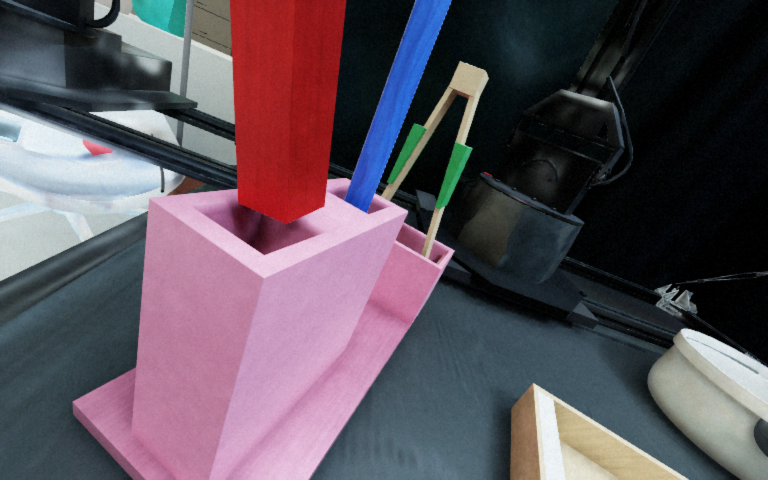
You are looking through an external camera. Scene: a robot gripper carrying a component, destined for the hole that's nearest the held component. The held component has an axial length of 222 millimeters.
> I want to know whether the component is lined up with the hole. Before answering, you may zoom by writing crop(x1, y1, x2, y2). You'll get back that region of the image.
crop(70, 0, 410, 340)
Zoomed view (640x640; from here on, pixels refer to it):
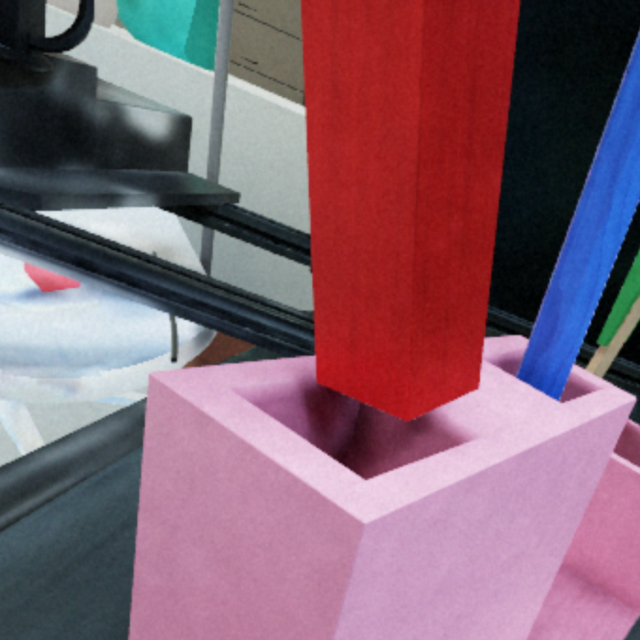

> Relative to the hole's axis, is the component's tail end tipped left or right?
left

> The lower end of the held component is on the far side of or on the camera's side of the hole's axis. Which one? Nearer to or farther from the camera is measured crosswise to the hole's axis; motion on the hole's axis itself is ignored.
far side

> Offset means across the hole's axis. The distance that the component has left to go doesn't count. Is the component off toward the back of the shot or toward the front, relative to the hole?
Toward the back

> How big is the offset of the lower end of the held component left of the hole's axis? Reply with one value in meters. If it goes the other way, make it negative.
-0.0034

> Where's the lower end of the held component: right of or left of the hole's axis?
right
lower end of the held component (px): (401, 386)
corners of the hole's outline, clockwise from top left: (233, 387), (367, 369), (477, 436), (365, 477)
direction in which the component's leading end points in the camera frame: [-0.19, 0.86, 0.47]
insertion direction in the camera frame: [-0.37, 0.84, 0.39]
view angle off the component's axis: 66°
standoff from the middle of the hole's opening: 0.0046 m
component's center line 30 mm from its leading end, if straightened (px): (465, 155)
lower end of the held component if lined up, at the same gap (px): (374, 383)
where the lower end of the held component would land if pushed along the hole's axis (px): (393, 416)
